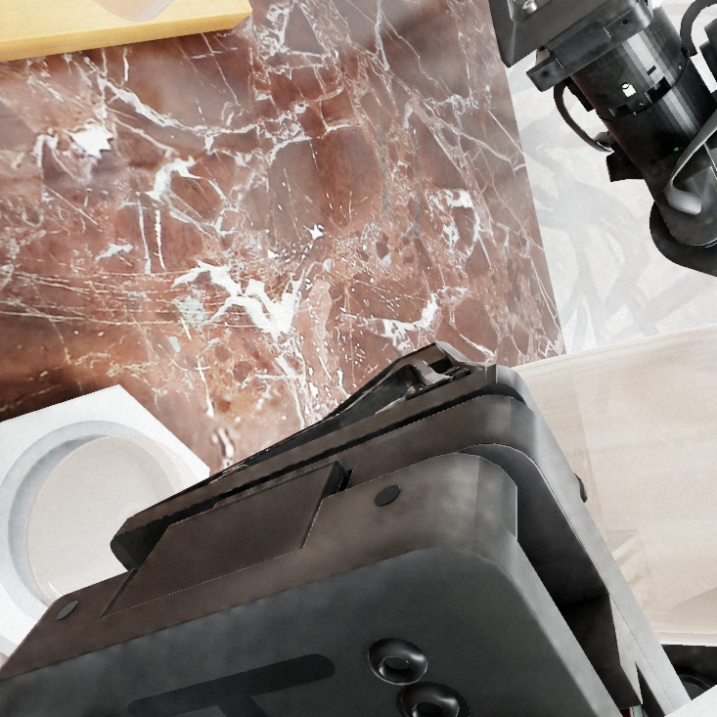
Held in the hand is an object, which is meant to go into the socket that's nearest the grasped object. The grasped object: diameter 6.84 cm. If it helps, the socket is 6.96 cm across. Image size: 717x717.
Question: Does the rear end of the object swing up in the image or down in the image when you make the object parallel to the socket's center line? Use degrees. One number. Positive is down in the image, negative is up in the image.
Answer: -1
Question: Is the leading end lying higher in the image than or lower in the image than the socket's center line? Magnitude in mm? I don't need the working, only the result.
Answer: 3.7 mm lower
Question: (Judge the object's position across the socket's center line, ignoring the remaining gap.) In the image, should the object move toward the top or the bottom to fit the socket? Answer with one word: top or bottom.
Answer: top
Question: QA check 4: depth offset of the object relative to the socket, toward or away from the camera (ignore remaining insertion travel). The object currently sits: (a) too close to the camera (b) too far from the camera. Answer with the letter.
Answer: a
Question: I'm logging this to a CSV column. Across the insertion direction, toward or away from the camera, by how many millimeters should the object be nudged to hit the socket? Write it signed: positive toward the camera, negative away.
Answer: -6.1
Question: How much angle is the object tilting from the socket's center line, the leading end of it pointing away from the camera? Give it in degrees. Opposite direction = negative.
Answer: 1
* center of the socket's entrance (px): (101, 522)
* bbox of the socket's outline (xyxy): [8, 434, 177, 617]
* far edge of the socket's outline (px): (177, 513)
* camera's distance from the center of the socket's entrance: 28.6 cm
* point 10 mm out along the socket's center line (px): (115, 520)
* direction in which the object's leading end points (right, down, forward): [-0.76, 0.20, 0.62]
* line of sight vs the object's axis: 29°
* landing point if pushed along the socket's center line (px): (86, 534)
